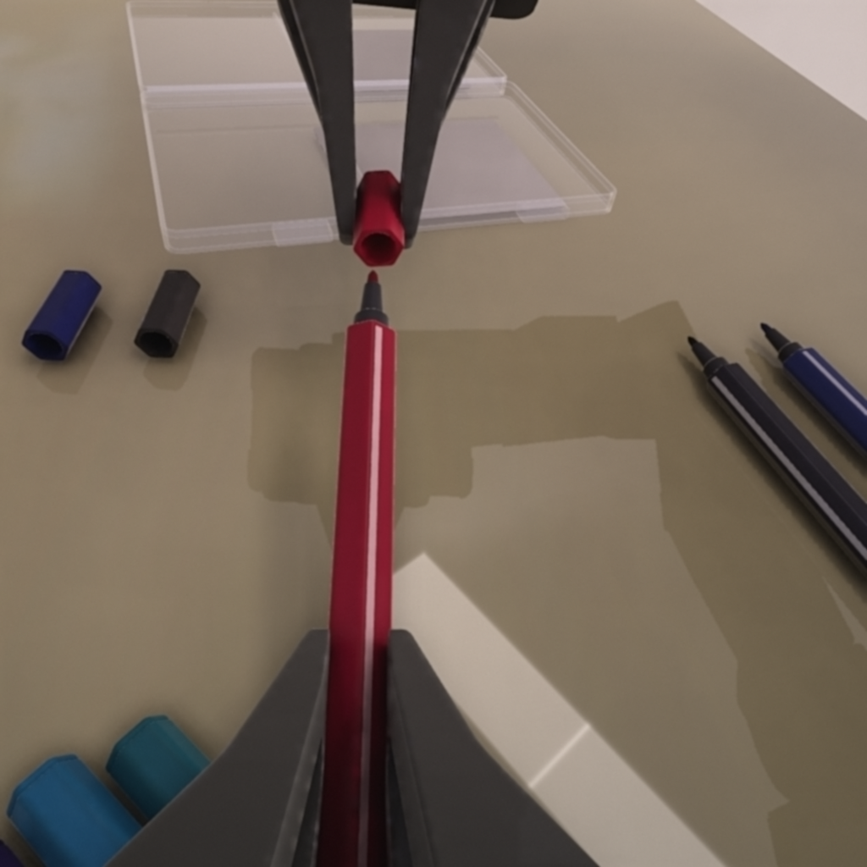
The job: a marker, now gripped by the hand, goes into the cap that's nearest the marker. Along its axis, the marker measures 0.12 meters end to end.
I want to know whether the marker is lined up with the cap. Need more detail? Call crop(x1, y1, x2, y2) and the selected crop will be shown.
crop(270, 140, 520, 390)
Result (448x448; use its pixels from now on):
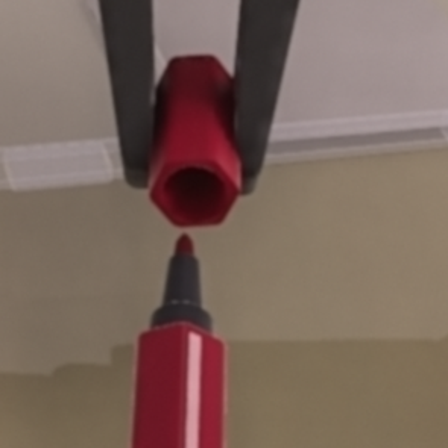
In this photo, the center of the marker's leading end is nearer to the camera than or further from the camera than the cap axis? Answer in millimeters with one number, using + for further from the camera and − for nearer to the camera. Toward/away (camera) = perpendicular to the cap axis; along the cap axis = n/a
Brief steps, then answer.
Leading end at x=185, y=233, cap at x=194, y=194
Gap along the axis ≈ 11.6 mm
Pushed straight in, it lands at x=186, y=176
Its miss has a component of 17.6 px nearer to the camera
Scale that way ≈ 6.78 px/mm
Offset = 17.6 / 6.78 = 2.6 mm
So: -2.6
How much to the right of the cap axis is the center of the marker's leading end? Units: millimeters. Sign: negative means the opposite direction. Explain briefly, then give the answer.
Leading end at x=185, y=233, cap at x=194, y=194
Gap along the axis ≈ 11.6 mm
Pushed straight in, it lands at x=186, y=176
Its miss has a component of 8.4 px to the left
Scale that way ≈ 7.96 px/mm
Offset = 8.4 / 7.96 = 1.1 mm
So: -1.1
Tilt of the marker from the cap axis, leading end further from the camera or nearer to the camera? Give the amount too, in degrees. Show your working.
If it were straight, the marker would be seen about 36° from end-on
It's seen about 47° from end-on
Its rear end leans 47 - 36 = 11° further from the camera, so its leading end points nearer to the camera
So: nearer, 11°
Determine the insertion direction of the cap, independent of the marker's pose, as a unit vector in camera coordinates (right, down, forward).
[-0.04, -0.76, 0.64]
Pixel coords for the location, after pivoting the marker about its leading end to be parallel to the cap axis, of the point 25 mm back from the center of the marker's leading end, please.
x=181, y=376
